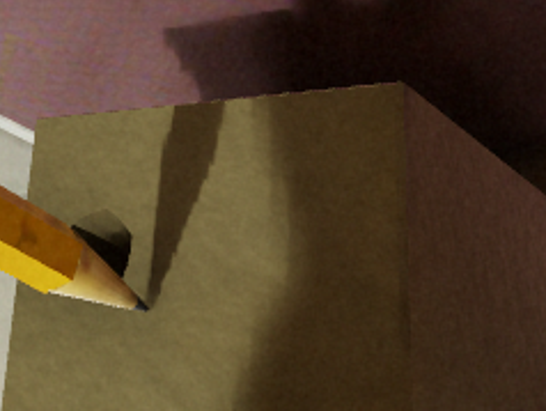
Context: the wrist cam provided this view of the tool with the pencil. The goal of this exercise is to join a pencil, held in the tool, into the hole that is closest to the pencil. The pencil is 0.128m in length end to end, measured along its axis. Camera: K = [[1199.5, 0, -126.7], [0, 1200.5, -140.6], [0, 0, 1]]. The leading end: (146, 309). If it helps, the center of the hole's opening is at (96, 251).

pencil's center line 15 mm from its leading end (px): (66, 264)
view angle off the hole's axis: 38 degrees
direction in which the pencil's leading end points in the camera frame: [0.71, 0.52, 0.48]

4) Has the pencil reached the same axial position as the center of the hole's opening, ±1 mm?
yes
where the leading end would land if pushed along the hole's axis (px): (147, 309)

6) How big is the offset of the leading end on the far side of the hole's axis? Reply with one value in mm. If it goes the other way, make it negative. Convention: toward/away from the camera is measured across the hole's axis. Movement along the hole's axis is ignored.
-10

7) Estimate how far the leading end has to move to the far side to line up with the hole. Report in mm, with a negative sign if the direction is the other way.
10

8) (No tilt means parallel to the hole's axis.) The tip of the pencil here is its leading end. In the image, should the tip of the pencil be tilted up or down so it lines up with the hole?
up

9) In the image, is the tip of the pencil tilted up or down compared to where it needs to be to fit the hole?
down

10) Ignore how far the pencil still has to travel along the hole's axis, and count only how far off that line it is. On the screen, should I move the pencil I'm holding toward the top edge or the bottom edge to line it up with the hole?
top

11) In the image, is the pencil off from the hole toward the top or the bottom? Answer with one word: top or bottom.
bottom

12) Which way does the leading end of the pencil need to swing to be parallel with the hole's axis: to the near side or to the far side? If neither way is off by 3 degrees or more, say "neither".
far side

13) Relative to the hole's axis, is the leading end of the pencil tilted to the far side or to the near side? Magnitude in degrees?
near side, 5 degrees
